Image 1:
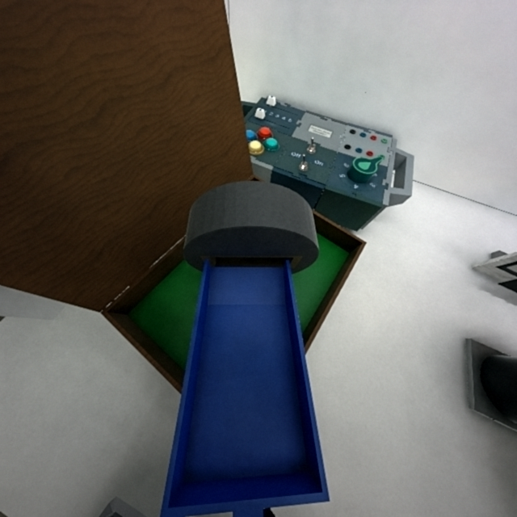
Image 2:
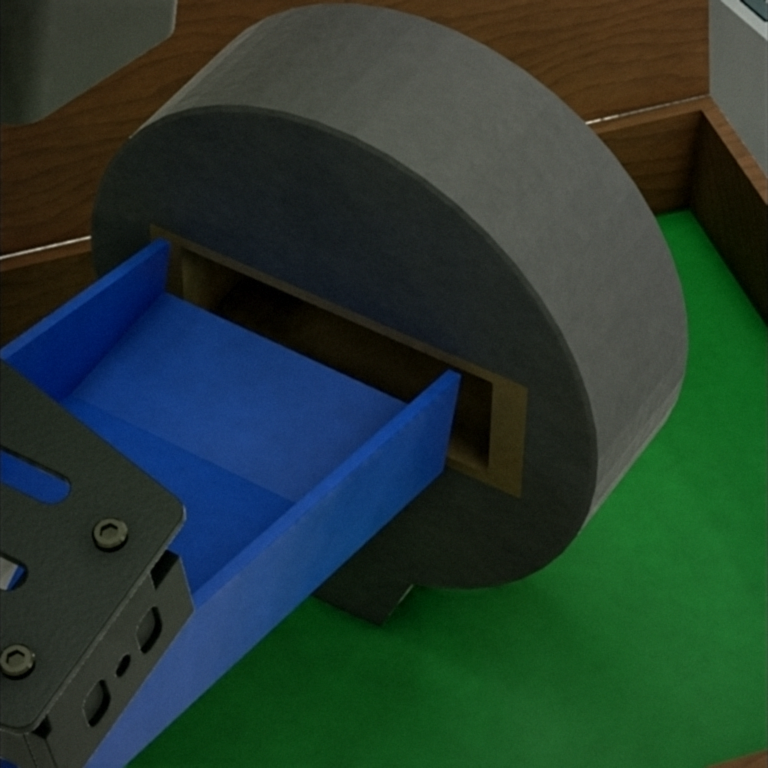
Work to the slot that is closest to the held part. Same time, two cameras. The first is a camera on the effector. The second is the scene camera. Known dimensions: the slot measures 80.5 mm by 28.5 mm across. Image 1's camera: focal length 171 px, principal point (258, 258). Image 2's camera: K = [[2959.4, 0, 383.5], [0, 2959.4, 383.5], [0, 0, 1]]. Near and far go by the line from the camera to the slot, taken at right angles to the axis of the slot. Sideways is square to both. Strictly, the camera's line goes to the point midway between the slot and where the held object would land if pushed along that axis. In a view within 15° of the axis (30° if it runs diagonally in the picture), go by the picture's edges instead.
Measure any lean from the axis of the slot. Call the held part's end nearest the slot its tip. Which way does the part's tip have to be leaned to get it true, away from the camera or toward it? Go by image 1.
Toward

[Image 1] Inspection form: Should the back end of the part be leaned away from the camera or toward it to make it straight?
The back end should be leaned 12° away from the camera.

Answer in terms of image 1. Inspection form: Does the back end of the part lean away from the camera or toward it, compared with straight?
The back end leans 12° toward the camera.

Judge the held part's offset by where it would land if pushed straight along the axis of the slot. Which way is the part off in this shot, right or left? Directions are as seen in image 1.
It's off to the left.

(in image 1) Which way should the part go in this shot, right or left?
It should go right.

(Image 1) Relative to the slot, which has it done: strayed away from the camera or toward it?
toward
